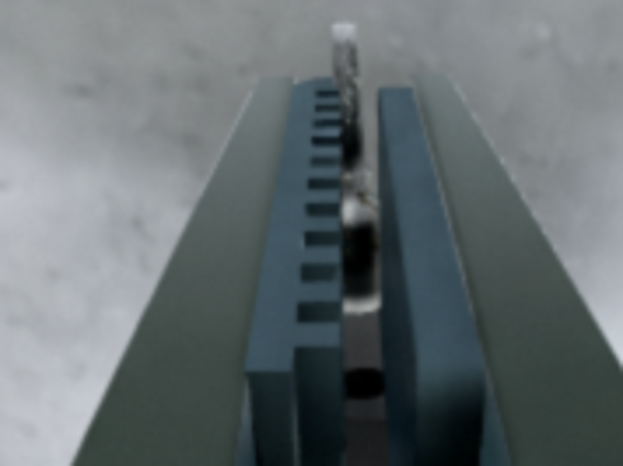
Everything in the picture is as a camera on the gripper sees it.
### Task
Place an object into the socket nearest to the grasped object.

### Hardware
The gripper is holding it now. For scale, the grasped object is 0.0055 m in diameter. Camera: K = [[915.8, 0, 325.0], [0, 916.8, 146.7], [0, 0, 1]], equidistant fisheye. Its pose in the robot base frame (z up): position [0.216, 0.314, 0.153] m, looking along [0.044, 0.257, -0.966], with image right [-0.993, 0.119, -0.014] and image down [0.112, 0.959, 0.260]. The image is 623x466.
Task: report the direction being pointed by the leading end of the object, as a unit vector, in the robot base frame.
[0.07, 1.00, -0.04]
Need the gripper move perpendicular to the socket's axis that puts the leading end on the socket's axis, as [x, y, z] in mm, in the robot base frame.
[-0.2, 0.0, -1.9]
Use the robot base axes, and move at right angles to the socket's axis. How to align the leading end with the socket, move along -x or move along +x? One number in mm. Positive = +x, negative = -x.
-0.2
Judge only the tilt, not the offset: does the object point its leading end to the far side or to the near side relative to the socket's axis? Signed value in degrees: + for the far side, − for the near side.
3
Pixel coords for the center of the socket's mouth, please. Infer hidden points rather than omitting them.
(362, 383)
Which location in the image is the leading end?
(357, 306)
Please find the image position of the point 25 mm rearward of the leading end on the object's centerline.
(345, 44)
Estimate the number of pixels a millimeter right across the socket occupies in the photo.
10.0
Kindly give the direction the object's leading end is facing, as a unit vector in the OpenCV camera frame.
[0.05, 0.95, 0.30]
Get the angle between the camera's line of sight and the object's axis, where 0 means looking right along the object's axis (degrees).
62 degrees
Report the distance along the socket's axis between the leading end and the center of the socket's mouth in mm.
9.5 mm
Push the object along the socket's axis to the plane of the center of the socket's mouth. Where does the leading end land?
(361, 392)
